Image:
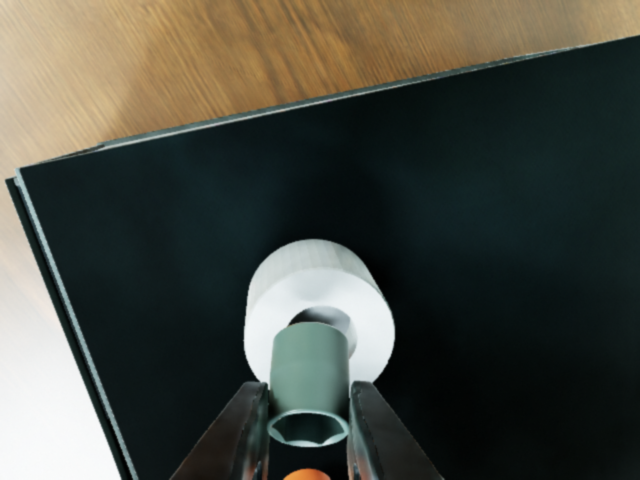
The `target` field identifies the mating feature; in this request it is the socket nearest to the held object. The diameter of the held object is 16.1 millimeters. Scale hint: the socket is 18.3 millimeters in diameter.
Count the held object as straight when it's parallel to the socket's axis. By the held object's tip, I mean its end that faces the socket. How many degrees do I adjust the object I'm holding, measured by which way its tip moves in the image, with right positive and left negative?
-11°

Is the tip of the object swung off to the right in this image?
Yes.

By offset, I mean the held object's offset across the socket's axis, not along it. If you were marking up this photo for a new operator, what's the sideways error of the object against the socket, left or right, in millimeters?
Left, 2.3 mm

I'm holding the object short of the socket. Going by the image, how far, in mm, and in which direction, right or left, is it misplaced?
2.3 mm, left

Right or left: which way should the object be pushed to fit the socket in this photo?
It should be pushed to the right.

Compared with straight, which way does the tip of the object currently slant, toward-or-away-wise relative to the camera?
Toward the camera

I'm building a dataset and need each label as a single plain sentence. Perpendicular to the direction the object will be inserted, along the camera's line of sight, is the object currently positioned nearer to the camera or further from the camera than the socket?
It is positioned nearer to the camera.

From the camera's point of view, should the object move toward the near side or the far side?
Toward the far side.

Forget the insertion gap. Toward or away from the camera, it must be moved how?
Away from the camera
